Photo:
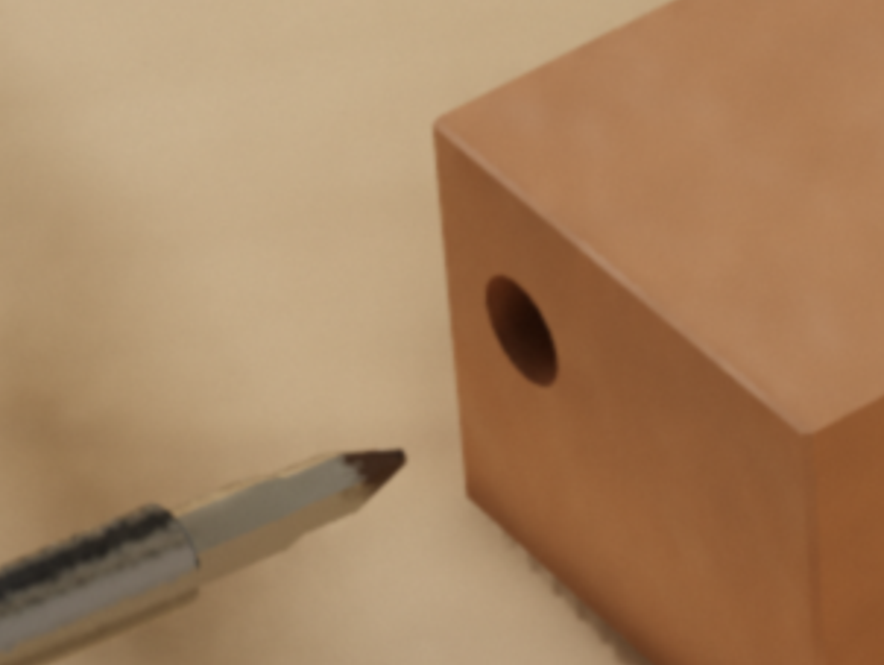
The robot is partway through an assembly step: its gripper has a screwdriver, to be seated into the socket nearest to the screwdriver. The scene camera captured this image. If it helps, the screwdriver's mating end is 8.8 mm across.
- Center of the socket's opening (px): (521, 331)
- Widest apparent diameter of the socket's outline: 123 px
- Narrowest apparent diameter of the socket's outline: 50 px
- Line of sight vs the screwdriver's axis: 63 deg
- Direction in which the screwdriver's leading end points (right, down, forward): [0.81, -0.35, 0.47]
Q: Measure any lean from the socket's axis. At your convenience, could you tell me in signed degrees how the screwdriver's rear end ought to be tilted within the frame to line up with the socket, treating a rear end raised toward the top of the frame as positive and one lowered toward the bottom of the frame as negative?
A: -4°
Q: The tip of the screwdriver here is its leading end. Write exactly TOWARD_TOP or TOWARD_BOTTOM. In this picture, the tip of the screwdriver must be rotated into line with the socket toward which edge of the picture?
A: TOWARD_TOP
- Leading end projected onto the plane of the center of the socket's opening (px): (537, 385)
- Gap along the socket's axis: 13.4 mm
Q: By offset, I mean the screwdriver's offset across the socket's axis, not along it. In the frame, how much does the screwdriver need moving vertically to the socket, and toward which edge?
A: 4.5 mm, toward the top edge
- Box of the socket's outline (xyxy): [485, 275, 557, 386]
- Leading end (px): (401, 456)
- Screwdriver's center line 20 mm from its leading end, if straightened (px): (194, 564)
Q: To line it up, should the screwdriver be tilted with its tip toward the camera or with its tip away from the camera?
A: Tilt it 4° with its tip toward the camera.
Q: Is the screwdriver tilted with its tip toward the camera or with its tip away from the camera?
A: It's tilted 4° with its tip away from the camera.
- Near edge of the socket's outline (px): (544, 319)
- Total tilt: 5 deg
